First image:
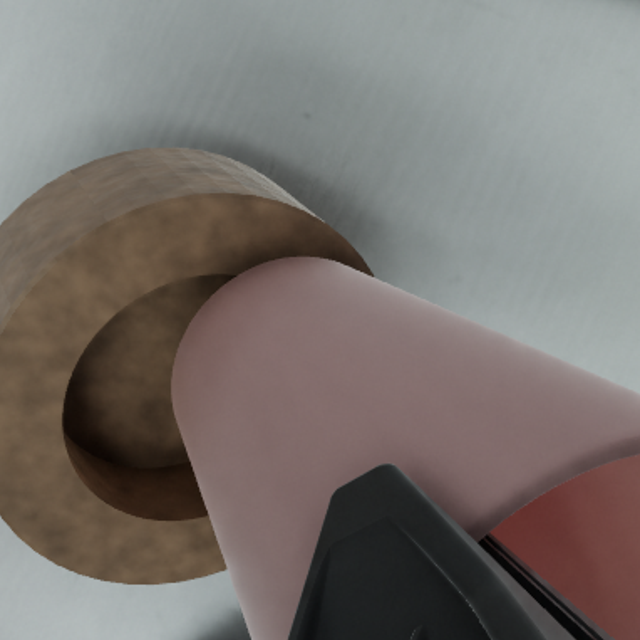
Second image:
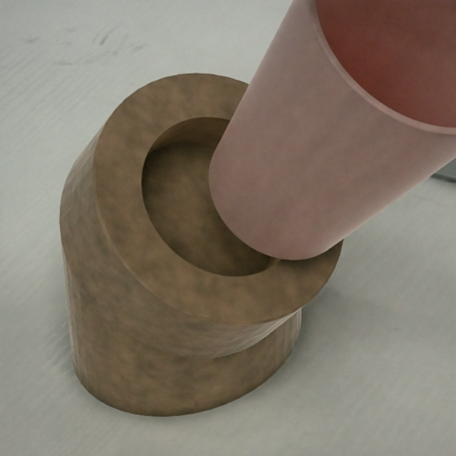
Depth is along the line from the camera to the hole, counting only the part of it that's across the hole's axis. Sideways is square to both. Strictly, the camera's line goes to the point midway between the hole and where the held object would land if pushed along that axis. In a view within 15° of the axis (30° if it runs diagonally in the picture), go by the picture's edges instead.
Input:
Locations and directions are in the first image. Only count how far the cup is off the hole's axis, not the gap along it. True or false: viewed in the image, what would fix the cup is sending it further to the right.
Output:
False
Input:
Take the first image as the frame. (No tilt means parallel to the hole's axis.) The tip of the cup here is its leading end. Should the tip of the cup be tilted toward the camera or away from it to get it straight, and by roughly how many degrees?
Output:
Toward the camera, 4°
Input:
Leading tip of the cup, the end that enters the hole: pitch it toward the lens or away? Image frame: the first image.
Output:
Toward the lens
